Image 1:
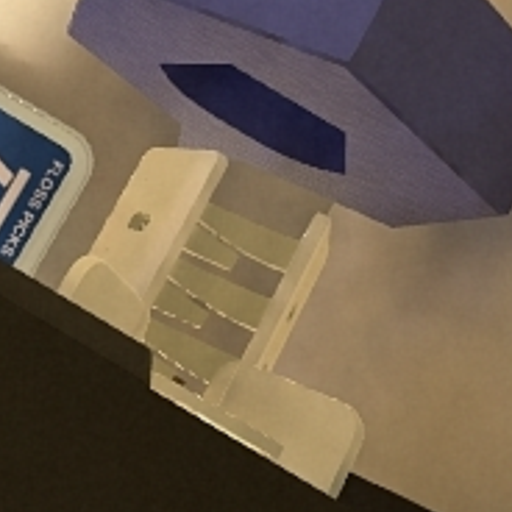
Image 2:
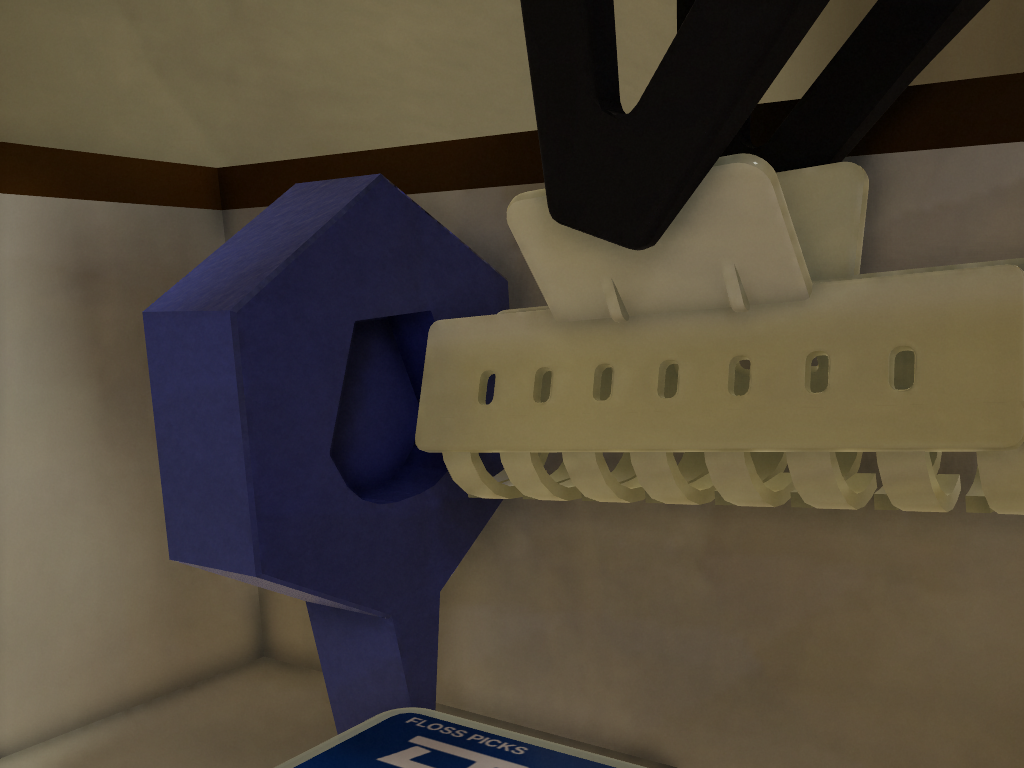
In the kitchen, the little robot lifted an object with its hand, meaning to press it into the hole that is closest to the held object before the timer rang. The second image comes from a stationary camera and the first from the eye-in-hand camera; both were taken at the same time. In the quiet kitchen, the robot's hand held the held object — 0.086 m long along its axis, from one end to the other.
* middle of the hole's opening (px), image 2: (401, 407)

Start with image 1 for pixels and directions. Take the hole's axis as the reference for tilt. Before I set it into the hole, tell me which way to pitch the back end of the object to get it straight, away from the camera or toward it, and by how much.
Away from the camera by 4°
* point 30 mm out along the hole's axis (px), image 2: (549, 415)
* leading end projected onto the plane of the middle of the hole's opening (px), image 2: (418, 401)

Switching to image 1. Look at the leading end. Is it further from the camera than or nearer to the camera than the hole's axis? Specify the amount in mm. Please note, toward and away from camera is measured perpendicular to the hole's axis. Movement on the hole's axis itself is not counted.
further, 0.4 mm
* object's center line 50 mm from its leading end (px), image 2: (757, 393)
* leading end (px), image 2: (473, 404)
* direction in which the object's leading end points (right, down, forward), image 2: [-0.81, 0.04, 0.58]
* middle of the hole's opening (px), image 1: (259, 115)
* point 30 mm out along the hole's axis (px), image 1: (166, 280)
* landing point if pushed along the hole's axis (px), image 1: (283, 128)
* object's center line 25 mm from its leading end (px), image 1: (172, 336)
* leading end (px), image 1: (247, 194)
